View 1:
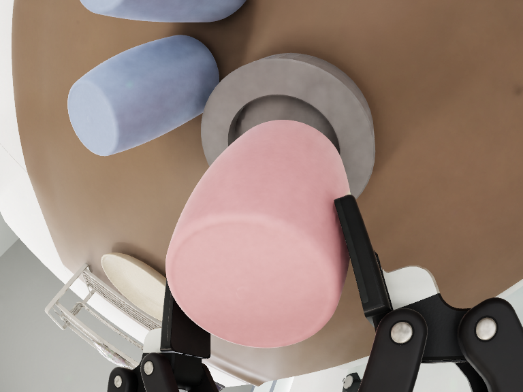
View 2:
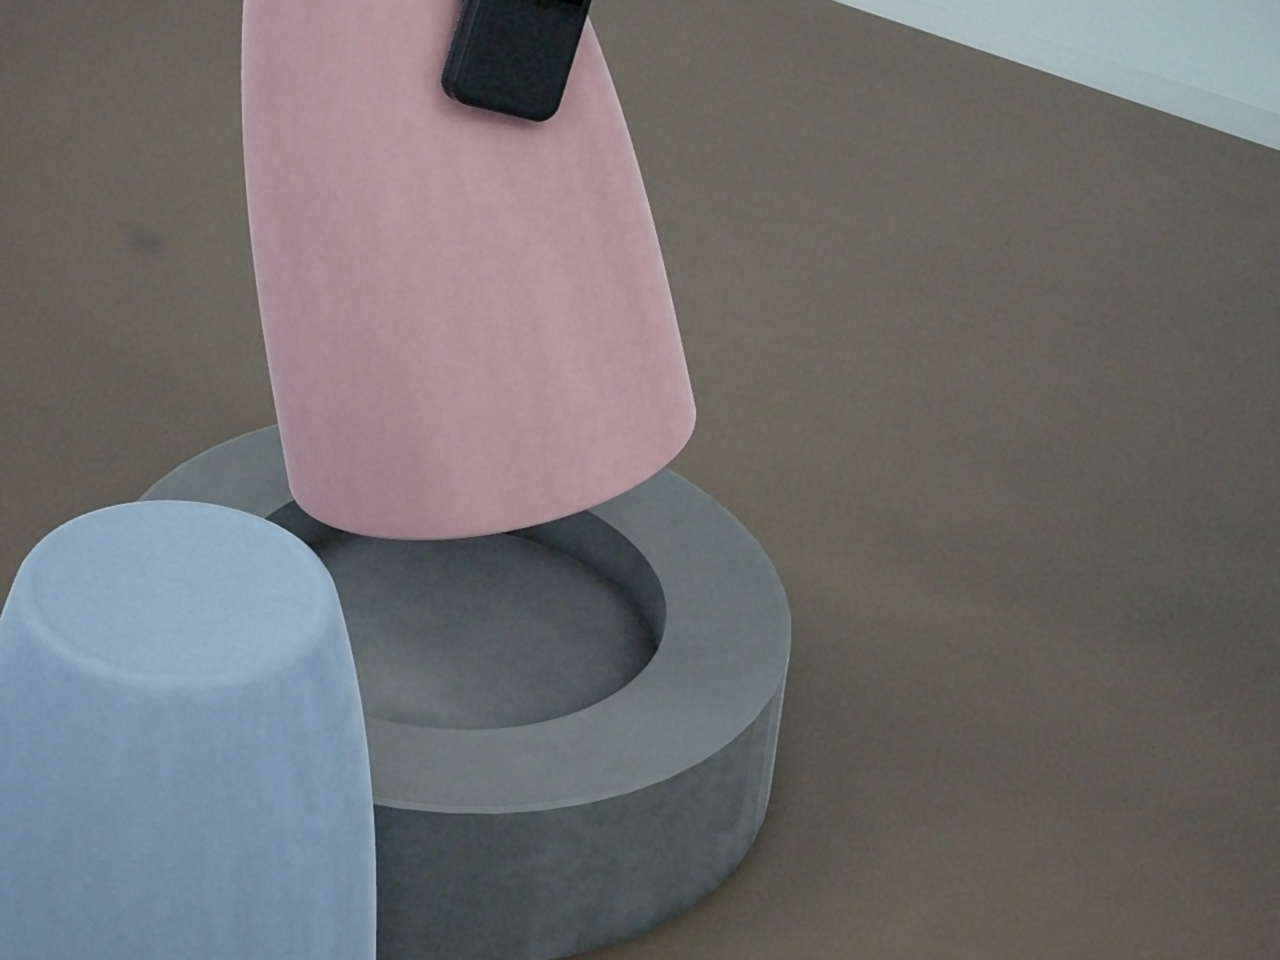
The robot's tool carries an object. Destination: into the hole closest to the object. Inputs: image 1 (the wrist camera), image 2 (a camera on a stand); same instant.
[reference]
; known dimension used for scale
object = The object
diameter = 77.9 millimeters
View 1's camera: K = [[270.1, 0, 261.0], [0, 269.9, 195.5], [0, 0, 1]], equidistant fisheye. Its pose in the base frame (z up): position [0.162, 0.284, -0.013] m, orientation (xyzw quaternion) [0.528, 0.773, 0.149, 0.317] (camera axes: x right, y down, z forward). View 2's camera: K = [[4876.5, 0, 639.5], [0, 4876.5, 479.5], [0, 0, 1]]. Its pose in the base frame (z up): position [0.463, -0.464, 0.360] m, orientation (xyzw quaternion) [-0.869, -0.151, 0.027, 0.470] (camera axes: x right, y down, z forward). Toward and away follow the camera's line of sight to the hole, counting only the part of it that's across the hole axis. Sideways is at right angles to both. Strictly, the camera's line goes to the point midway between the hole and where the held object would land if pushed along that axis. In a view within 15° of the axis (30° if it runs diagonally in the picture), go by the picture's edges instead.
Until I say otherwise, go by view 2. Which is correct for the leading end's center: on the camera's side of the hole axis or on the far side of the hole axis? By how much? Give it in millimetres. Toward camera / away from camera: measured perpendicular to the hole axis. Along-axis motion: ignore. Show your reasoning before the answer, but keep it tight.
View 2: leading end at (492, 448), hole at (447, 596)
View 1: leading end at (283, 181), hole at (281, 151)
Let g be the gap along the axis, d the offset away from view 2's camera, and s the offset to the right in view 2
s ≈ 6.0 mm
In view 2 it looks 28.5 mm out along the axis: 0.81 g + 0.58 d = 28.5
In view 1 it looks 11.4 mm across the axis (right is positive): 0.89 d + 0.45 s = 11.4
Solving: g = 28.2 mm, d = 9.8 mm
=> Far side, 9.8 mm
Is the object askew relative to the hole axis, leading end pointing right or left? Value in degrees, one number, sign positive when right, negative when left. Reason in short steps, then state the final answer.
Leading end at (492, 448)
50 mm back along its center line: (445, 204)
If it were straight, that would be at (514, 222)
The difference has a component of 70.7 px left
At about 5.45 px/mm, that's 70.7 / 5.45 = 13.0 mm
Its tail end leans asin(13.0 / 50) = 15° that way, so its leading end points right
=> 15
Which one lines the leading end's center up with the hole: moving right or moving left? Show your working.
Leading end at (492, 448), hole at (447, 596)
Gap along the axis ≈ 28.0 mm
Pushed straight in, it lands at (481, 569)
Its miss has a component of 31.3 px right
Scale that way ≈ 5.24 px/mm
Offset = 31.3 / 5.24 = 6.0 mm
=> Left
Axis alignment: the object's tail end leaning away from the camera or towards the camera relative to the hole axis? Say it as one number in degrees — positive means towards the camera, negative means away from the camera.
-9
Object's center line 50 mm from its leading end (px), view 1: (272, 215)
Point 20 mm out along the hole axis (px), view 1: (272, 164)
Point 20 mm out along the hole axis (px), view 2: (455, 509)
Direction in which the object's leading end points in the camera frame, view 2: [0.16, 0.90, 0.41]
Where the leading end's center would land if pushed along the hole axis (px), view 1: (293, 161)
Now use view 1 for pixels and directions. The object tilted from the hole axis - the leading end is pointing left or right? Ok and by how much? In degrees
Left, 2°
